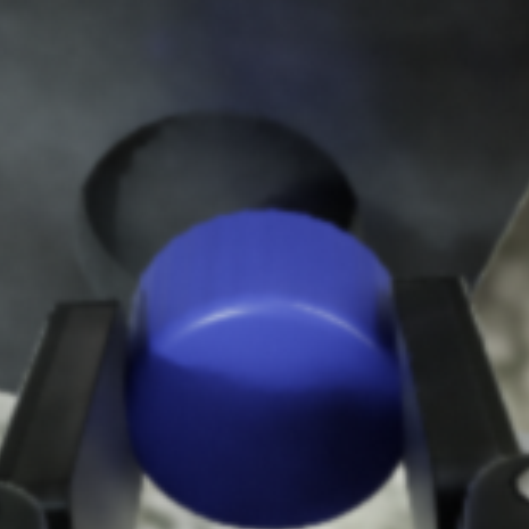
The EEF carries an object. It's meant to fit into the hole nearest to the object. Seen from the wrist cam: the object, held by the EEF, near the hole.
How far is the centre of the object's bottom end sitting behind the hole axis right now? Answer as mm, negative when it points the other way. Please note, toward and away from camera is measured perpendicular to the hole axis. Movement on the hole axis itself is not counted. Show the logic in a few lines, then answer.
Leading end at (266, 328), hole at (217, 237)
Gap along the axis ≈ 15.2 mm
Pushed straight in, it lands at (264, 251)
Its miss has a component of 12.8 px away from the viewer
Scale that way ≈ 6.77 px/mm
Offset = 12.8 / 6.77 = 1.9 mm
Final answer: +1.9
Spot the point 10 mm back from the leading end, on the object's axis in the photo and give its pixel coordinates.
(266, 384)
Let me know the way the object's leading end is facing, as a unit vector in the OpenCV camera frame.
[0.06, -0.40, 0.92]
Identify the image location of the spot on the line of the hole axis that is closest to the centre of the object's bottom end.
(213, 313)
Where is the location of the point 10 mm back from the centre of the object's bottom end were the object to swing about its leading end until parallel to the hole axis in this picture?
(267, 387)
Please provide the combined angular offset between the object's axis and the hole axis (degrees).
2°
